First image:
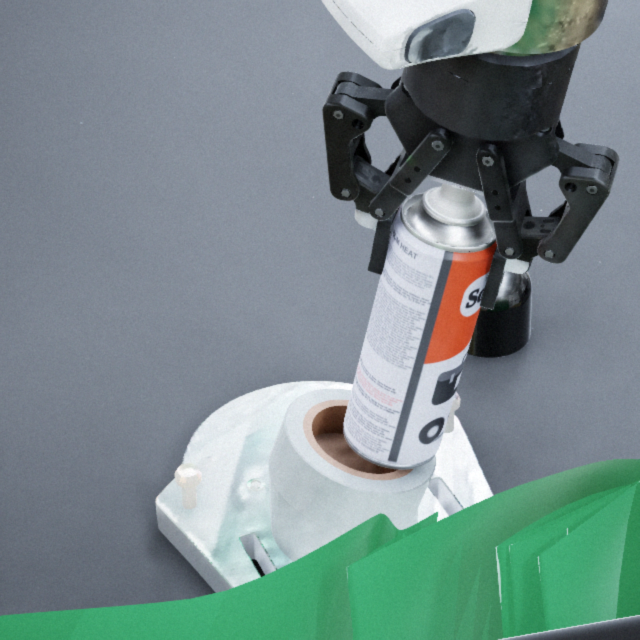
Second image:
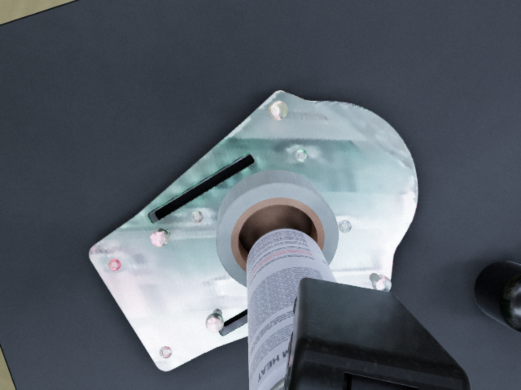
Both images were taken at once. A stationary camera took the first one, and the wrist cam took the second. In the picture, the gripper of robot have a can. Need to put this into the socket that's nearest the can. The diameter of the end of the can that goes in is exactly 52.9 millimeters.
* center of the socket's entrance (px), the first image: (361, 439)
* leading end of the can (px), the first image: (390, 438)
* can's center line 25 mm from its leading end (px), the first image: (400, 402)
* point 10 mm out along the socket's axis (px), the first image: (366, 424)
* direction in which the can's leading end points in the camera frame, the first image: [-0.19, 0.79, 0.58]
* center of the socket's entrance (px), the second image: (278, 241)
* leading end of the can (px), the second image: (284, 262)
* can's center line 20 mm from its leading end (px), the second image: (287, 275)
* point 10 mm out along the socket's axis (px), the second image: (279, 248)
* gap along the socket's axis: 3 mm
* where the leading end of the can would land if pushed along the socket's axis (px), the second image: (283, 260)
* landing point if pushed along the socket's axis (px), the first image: (388, 443)
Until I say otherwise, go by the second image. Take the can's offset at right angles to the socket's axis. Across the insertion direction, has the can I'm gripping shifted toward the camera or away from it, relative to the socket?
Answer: It has shifted away from the camera.
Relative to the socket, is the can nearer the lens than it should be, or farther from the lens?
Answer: Farther
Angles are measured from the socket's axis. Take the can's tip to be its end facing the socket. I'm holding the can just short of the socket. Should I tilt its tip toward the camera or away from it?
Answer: Toward the camera.
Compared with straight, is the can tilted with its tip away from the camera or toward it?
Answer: It's tilted with its tip away from the camera.
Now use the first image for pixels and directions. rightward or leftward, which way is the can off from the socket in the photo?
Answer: rightward
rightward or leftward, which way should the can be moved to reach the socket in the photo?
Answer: leftward
